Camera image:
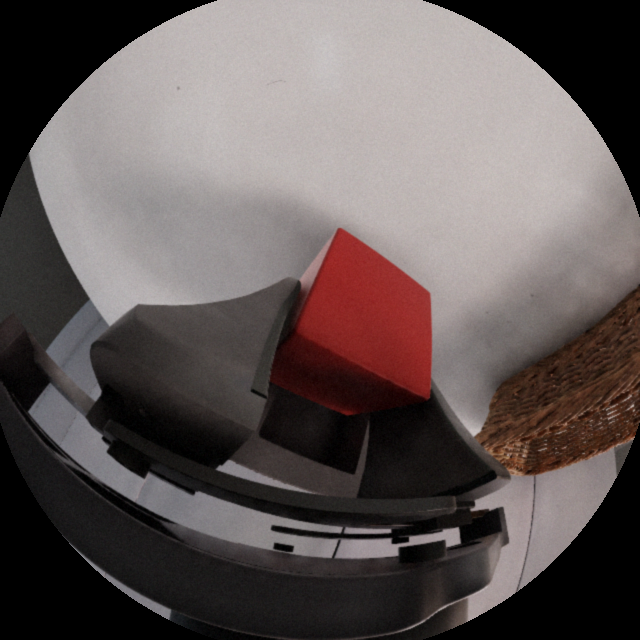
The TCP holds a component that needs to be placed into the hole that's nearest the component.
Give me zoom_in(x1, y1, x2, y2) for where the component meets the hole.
zoom_in(140, 170, 480, 510)
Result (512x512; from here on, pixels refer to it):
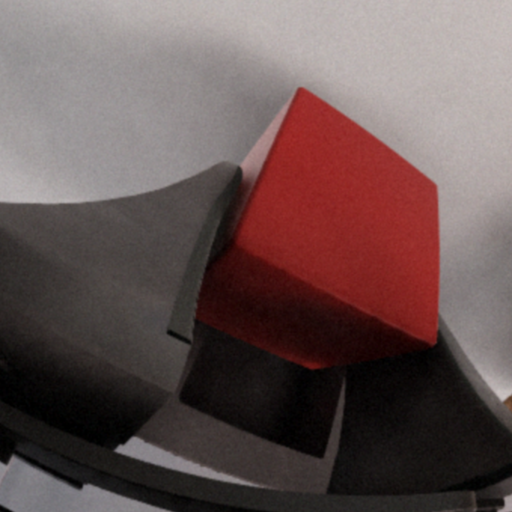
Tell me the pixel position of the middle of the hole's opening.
[281, 360]
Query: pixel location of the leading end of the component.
[268, 273]
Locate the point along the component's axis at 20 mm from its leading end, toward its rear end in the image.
[299, 250]
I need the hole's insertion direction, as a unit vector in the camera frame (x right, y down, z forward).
[-0.49, 0.48, 0.73]
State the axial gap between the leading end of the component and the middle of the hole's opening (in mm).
5
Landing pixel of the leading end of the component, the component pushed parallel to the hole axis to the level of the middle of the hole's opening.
[260, 278]
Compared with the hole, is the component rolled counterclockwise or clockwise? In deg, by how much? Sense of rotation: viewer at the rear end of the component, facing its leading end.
4° counterclockwise
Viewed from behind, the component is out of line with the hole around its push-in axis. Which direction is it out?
Counterclockwise
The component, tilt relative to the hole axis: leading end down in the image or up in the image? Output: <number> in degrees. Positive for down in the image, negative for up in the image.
-3
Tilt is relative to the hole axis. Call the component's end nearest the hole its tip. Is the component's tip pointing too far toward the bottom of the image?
No
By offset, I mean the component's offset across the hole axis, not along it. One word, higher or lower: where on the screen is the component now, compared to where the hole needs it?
higher
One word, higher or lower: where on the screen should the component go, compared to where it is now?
lower
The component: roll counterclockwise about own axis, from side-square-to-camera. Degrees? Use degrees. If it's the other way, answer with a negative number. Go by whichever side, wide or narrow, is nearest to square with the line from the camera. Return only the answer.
32
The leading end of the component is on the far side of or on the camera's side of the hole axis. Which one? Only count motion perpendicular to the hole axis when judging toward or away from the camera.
far side
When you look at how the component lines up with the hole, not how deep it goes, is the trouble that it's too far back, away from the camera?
Yes
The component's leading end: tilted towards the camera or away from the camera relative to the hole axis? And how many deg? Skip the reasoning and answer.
4° away
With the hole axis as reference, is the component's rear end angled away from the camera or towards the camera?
towards
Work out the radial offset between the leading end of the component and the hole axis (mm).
28
